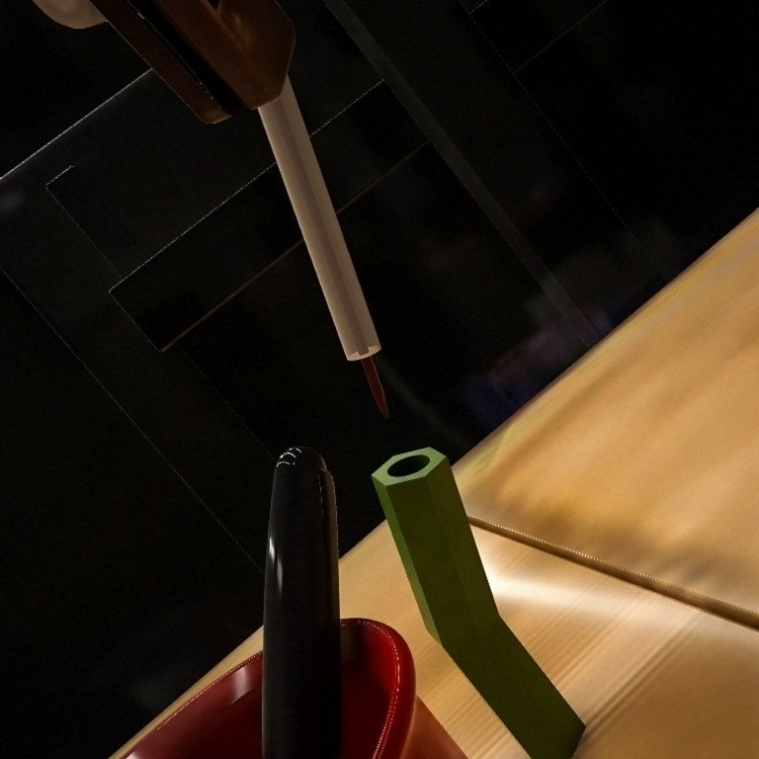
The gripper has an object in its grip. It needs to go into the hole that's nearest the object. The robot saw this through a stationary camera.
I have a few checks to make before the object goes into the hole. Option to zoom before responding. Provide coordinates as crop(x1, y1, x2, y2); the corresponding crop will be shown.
crop(270, 280, 530, 540)
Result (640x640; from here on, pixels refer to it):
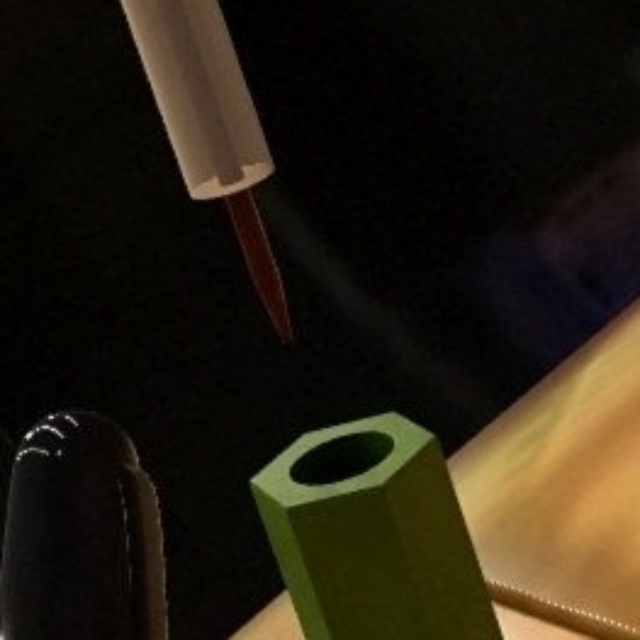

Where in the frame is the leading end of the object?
(288,340)

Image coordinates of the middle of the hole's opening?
(341,458)

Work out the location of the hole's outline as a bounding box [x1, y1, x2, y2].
[289, 431, 394, 485]

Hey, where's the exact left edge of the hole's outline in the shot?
(289,476)

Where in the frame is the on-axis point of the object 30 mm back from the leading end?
(181,35)

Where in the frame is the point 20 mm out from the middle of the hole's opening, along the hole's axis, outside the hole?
(276,268)

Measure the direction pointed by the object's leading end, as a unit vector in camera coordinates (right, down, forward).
[0.31, 0.91, 0.28]

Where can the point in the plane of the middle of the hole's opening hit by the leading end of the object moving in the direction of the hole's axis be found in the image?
(334,474)

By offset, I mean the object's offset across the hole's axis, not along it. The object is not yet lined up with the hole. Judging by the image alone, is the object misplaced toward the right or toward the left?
Toward the left

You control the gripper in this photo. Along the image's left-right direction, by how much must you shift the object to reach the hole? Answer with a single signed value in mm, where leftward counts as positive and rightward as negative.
-1.1 mm

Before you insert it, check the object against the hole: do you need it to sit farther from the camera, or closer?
Farther

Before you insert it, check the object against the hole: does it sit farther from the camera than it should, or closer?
Closer
